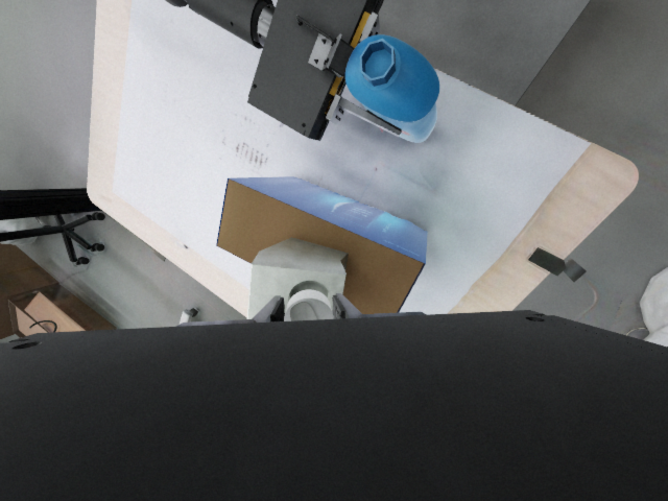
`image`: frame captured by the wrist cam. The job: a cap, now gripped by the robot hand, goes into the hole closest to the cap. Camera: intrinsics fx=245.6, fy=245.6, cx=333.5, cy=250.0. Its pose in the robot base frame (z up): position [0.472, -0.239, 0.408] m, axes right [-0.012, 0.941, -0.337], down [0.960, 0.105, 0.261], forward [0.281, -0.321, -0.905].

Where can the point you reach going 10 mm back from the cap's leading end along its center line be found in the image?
(308, 317)

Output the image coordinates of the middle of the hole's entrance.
(309, 300)

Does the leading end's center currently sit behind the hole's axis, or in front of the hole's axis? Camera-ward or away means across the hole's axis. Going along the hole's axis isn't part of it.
in front

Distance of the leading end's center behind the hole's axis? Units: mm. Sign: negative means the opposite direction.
-7.2

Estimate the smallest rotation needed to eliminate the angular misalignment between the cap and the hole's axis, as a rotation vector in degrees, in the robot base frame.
[-1, 2, -1]

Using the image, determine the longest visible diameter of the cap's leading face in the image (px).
45 px

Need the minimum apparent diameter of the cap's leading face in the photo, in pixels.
40 px

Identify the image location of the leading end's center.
(308, 310)

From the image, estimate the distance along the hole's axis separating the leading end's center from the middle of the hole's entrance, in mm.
30.1 mm

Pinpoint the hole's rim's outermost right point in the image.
(330, 298)

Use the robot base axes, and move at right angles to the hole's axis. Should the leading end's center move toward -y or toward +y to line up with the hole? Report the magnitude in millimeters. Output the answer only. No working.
+y, 0.7 mm

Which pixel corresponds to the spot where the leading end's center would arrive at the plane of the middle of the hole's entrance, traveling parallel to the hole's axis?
(308, 292)

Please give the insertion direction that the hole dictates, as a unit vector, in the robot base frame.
[0.01, -0.44, -0.90]

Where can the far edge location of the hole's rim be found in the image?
(310, 318)

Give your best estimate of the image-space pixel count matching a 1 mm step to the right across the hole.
1.2
